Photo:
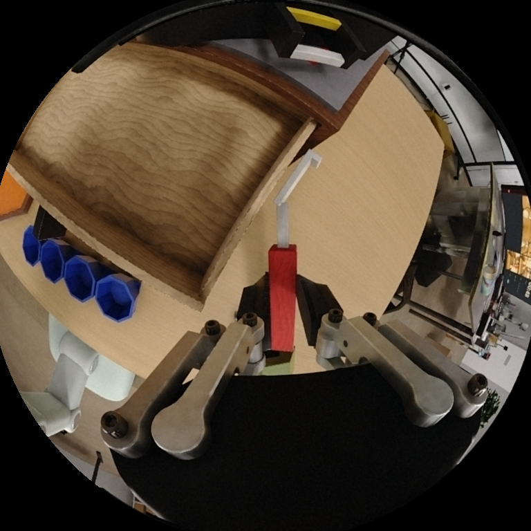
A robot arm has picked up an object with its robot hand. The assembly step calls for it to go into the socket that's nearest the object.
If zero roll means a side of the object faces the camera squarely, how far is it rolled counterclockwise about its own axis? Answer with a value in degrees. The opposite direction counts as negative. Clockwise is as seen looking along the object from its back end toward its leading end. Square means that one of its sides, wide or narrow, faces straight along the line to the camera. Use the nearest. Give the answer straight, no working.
-5

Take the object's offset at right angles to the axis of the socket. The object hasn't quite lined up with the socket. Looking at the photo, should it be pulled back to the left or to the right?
It should be pulled back to the left.

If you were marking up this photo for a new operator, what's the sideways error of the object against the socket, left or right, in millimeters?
Right, 11 mm

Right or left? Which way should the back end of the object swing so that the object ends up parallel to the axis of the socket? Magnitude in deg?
1 deg left

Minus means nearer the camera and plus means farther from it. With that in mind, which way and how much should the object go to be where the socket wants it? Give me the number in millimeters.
+8 mm

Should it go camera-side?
No.

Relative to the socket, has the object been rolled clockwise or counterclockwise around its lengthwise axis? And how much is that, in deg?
22 deg clockwise

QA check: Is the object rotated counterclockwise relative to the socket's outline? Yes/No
No

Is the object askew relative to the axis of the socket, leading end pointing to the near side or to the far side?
Far side

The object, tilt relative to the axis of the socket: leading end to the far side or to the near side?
Far side
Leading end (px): (283, 344)
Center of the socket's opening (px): (270, 350)
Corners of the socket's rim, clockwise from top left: (257, 345), (278, 342), (284, 355), (261, 359)
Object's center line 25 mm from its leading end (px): (283, 320)
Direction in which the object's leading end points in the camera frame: [0.04, 0.95, 0.32]
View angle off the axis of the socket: 52 deg
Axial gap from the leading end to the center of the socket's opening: 12 mm
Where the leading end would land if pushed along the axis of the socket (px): (283, 355)
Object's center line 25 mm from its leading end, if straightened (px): (283, 318)
